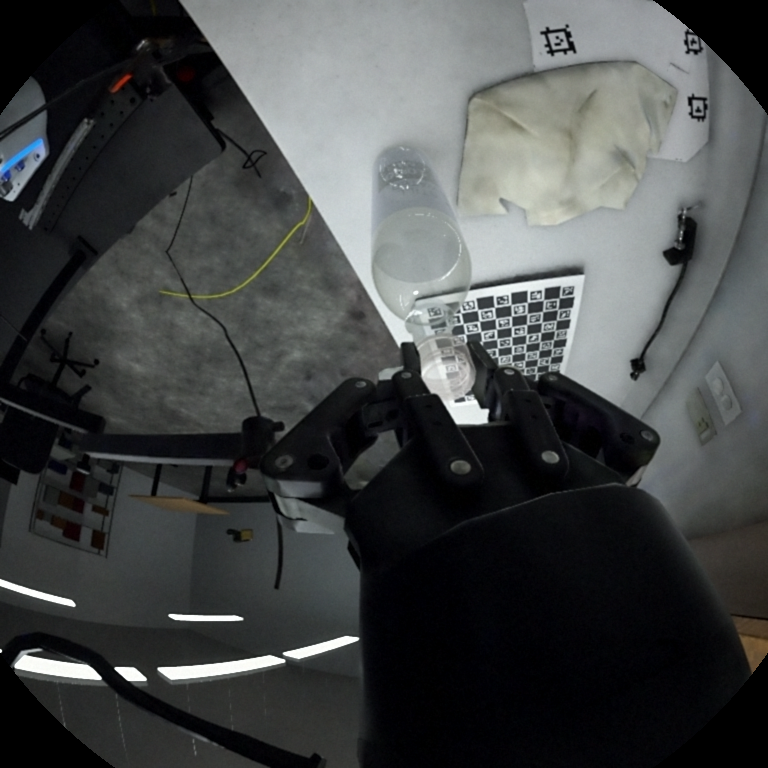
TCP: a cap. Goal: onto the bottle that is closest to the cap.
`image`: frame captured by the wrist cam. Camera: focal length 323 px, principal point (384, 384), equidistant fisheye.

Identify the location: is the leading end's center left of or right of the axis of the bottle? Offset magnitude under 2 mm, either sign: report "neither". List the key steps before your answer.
Leading end at (440, 357), bottle at (430, 324)
Gap along the axis ≈ 29.6 mm
Pushed straight on, it lands at (433, 317)
Its miss has a component of 4.5 px right
Scale that way ≈ 1.68 px/mm
Offset = 4.5 / 1.68 = 2.7 mm
Final answer: right
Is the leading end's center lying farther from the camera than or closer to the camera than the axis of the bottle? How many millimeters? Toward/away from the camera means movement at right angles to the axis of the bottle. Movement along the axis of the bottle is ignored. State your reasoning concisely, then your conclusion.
Leading end at (440, 357), bottle at (430, 324)
Gap along the axis ≈ 29.6 mm
Pushed straight on, it lands at (433, 317)
Its miss has a component of 7.0 px closer to the camera
Scale that way ≈ 1.14 px/mm
Offset = 7.0 / 1.14 = 6.1 mm
Final answer: closer, 6.1 mm
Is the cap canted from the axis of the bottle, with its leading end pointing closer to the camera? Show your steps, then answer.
Leading end at (440, 357)
10 mm back along its center line: (443, 369)
If it were straight, that would be at (442, 372)
The difference has a component of 2.8 px closer to the camera
At about 1.09 px/mm, that's 2.8 / 1.09 = 2.6 mm
Its back end leans asin(2.6 / 10) = 15° that way, so its leading end points farther from the camera
Final answer: no
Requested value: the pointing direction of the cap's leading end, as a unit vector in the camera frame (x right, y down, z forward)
[-0.02, -0.67, 0.74]
